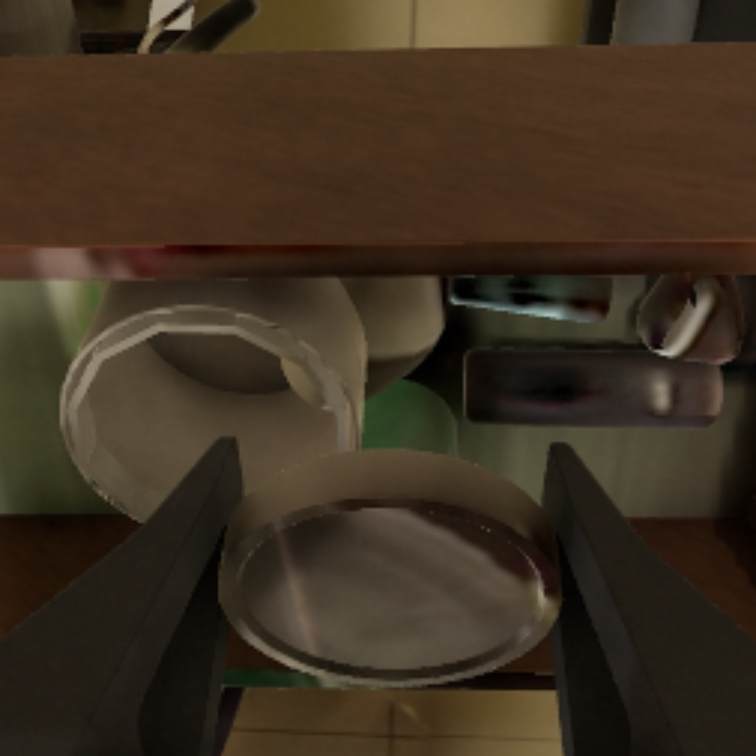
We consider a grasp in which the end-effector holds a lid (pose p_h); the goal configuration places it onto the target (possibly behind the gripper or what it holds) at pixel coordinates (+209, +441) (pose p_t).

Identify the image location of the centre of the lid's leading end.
(389, 555)
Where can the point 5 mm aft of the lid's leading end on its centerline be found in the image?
(389, 582)
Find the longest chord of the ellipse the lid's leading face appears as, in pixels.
331
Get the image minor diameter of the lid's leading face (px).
192
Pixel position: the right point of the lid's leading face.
(551, 572)
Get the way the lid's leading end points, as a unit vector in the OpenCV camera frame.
[0.04, -0.73, 0.68]
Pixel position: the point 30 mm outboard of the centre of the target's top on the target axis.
(175, 574)
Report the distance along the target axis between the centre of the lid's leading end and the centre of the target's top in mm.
13.6 mm
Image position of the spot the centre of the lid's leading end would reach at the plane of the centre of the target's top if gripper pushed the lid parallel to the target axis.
(390, 498)
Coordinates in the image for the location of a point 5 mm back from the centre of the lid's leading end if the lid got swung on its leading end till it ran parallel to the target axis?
(389, 578)
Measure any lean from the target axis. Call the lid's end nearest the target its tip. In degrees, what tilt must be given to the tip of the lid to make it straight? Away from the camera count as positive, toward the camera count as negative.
+10°
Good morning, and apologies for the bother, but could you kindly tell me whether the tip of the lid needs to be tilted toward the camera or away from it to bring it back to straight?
Away
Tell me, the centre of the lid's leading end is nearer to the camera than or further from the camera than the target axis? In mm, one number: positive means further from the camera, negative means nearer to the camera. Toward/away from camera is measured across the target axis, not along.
7.5
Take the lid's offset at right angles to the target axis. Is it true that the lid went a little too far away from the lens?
Yes
